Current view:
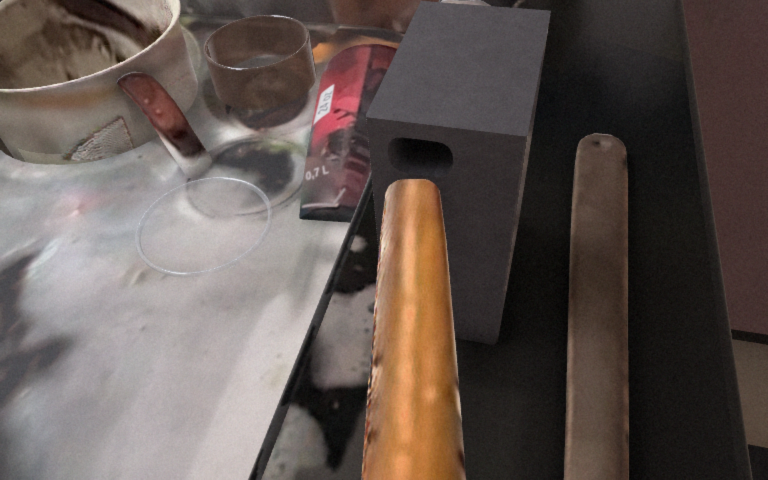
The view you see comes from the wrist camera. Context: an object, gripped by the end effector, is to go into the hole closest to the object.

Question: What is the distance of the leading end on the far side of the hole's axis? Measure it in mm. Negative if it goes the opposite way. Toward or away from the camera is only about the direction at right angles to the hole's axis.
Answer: -3.3
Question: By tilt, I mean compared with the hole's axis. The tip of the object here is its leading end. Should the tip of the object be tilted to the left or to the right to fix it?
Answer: The tip should be tilted to the right.
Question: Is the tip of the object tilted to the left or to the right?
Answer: The tip is tilted to the left.
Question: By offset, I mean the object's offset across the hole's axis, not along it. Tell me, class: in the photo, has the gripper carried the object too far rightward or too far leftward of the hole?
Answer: It has carried it too far rightward.
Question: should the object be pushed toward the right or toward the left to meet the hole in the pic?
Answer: toward the left
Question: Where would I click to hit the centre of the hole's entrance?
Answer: [420, 157]
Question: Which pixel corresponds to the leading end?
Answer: [412, 191]
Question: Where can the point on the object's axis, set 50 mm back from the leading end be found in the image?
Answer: [414, 432]
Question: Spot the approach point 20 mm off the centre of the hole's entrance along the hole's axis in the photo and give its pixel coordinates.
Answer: [397, 221]
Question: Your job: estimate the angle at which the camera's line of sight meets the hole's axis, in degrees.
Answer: 42°
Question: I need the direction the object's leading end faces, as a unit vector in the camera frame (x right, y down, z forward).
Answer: [0.03, -0.77, 0.64]
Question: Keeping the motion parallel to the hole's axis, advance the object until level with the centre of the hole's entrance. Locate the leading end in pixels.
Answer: [428, 148]
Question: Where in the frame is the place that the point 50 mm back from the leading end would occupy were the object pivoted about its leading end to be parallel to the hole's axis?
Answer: [333, 416]
